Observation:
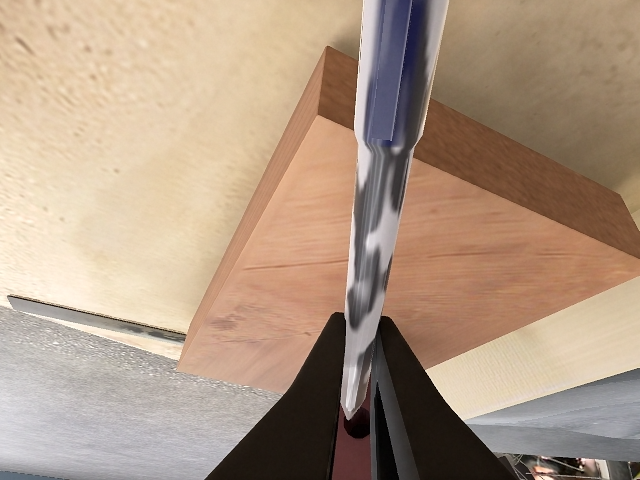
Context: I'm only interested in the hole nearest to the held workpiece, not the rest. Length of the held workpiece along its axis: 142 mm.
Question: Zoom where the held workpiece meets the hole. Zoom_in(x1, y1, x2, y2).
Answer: zoom_in(280, 330, 420, 470)
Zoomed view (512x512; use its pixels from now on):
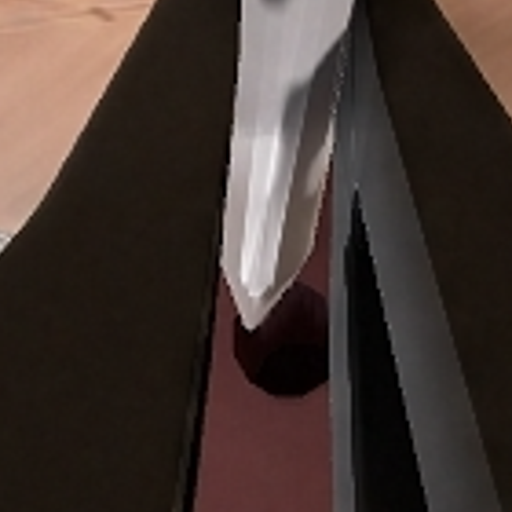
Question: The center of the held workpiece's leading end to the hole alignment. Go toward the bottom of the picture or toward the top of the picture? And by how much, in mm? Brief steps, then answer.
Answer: Leading end at (250, 324), hole at (286, 337)
Gap along the axis ≈ 15.3 mm
Pushed straight in, it lands at (264, 364)
Its miss has a component of 26.4 px toward the bottom of the picture
Scale that way ≈ 11.33 px/mm
Offset = 26.4 / 11.33 = 2.3 mm
So: 2.3 mm up
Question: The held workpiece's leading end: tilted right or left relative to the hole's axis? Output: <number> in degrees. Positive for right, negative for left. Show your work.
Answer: Leading end at (250, 324)
30 mm back along its center line: (275, 141)
If it were straight, that would be at (213, 218)
The difference has a component of 64.2 px right
At about 13.95 px/mm, that's 64.2 / 13.95 = 4.6 mm
Its rear end leans asin(4.6 / 30) = 9° that way, so its leading end points left
So: -9
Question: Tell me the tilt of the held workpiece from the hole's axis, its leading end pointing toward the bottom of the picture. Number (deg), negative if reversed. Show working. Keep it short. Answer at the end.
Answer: Leading end at (250, 324)
30 mm back along its center line: (275, 141)
If it were straight, that would be at (213, 218)
The difference has a component of 78.0 px toward the top of the picture
At about 14.08 px/mm, that's 78.0 / 14.08 = 5.5 mm
Its rear end leans asin(5.5 / 30) = 11° that way, so its leading end points toward the bottom of the picture
So: +11
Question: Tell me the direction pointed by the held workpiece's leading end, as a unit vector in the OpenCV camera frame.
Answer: [-0.01, 0.75, 0.66]
